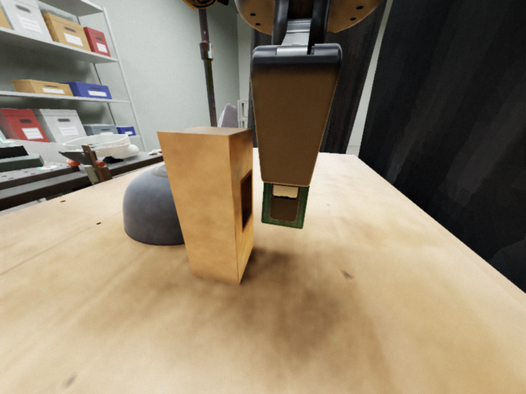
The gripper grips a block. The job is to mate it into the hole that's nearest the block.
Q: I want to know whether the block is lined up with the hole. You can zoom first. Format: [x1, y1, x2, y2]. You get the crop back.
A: [210, 160, 320, 270]
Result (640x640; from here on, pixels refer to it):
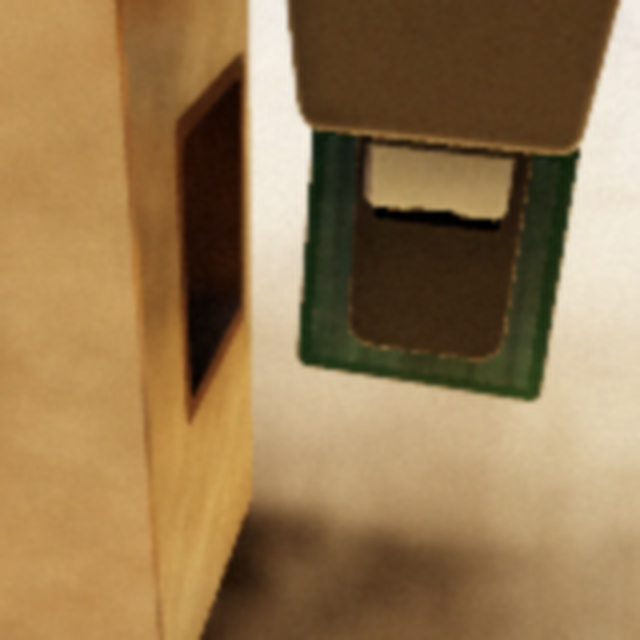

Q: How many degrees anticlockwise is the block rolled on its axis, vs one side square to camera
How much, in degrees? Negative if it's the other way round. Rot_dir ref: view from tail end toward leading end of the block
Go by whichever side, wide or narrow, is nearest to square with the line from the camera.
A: 19

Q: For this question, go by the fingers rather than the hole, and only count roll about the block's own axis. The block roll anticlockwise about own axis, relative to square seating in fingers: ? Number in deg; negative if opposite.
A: -11

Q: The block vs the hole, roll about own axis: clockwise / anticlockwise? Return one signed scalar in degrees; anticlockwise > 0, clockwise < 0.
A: -9

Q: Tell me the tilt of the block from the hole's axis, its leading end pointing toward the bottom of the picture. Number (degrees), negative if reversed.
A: -1

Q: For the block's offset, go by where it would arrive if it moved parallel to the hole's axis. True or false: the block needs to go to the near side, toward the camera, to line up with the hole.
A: True

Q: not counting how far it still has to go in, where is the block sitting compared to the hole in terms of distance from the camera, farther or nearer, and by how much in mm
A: farther, 11.8 mm
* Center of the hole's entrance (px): (215, 235)
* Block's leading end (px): (319, 220)
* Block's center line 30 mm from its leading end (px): (516, 245)
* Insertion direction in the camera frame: [-0.98, -0.11, 0.17]

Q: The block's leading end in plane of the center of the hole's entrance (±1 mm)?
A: No
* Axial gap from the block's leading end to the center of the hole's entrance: 13.0 mm
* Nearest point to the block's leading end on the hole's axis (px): (303, 246)
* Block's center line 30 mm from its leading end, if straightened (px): (516, 243)
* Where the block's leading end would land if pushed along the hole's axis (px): (238, 210)
